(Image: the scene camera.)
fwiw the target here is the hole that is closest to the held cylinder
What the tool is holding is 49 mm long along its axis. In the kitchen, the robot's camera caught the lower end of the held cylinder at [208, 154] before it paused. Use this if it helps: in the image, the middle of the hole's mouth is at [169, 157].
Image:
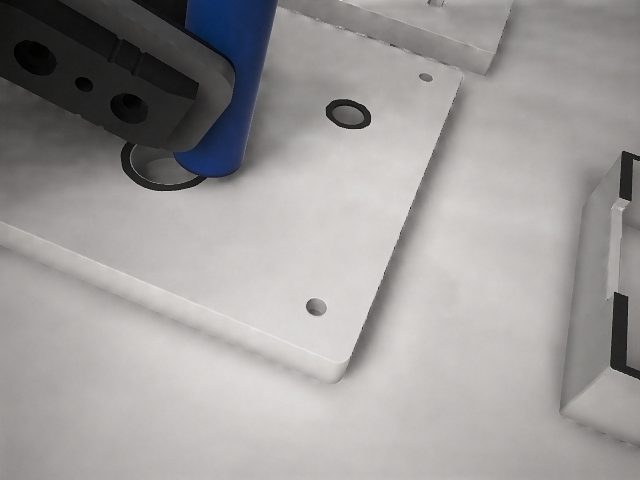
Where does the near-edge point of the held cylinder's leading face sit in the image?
[209, 179]
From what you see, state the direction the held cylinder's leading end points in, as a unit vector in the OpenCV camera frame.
[-0.25, 0.63, 0.73]
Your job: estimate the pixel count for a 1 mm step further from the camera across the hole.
3.0
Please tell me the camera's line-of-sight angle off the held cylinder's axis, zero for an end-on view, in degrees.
48°
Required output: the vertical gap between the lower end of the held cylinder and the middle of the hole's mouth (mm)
2.6 mm
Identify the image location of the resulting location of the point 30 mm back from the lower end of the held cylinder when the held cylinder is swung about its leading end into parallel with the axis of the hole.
[211, 38]
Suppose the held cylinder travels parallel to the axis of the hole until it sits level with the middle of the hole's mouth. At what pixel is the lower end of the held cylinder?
[208, 162]
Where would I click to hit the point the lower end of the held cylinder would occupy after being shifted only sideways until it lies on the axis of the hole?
[168, 149]
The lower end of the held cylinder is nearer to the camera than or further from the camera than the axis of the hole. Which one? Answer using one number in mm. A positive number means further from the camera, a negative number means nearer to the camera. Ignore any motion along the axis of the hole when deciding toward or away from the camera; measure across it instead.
-1.5
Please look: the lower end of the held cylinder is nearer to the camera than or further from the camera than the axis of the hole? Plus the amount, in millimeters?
nearer, 1.5 mm
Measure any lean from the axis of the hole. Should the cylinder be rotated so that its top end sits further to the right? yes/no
no
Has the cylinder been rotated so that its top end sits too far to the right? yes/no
yes
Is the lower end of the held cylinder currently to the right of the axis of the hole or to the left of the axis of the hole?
right
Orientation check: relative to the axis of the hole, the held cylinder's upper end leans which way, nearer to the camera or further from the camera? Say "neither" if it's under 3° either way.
neither
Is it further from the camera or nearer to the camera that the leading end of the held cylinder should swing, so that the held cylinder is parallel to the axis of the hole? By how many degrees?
0°
